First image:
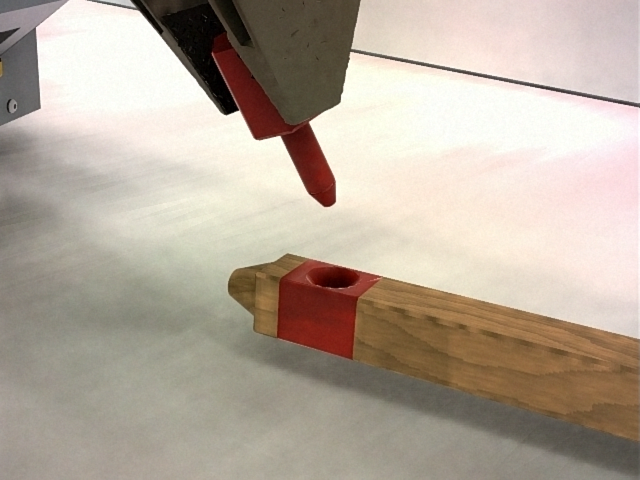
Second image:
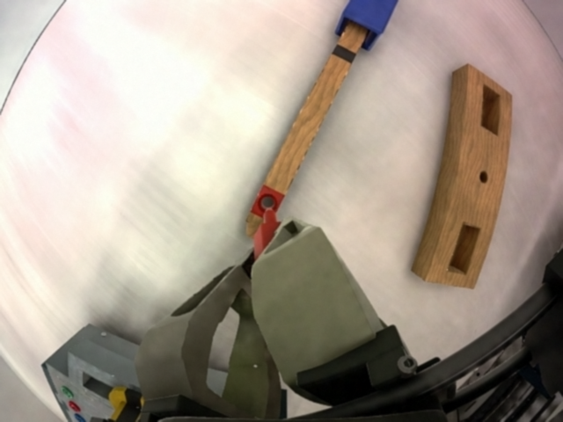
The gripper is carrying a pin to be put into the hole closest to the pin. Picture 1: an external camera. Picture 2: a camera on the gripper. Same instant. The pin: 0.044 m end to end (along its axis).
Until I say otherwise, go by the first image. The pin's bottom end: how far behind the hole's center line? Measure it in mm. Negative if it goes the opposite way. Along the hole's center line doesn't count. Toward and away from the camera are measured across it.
-2.0
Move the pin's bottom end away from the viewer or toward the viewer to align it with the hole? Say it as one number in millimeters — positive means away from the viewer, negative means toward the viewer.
2.0
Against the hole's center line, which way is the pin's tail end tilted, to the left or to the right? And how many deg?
left, 26°
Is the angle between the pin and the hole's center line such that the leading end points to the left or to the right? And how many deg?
right, 26°
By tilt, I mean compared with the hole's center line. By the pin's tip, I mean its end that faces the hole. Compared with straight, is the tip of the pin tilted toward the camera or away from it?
The tip is tilted 8° away from the camera.
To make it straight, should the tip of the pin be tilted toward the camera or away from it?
The tip should be tilted 8° toward the camera.
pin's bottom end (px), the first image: (330, 204)
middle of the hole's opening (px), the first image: (332, 277)
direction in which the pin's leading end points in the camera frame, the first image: [0.40, 0.82, 0.42]
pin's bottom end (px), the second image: (269, 210)
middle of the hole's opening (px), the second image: (267, 203)
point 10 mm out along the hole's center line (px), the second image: (266, 205)
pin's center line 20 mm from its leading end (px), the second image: (272, 232)
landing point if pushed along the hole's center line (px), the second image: (270, 206)
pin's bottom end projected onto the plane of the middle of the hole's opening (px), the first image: (325, 280)
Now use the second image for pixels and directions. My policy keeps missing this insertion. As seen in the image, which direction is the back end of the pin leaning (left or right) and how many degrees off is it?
Right, 6 degrees
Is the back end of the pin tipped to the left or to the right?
right
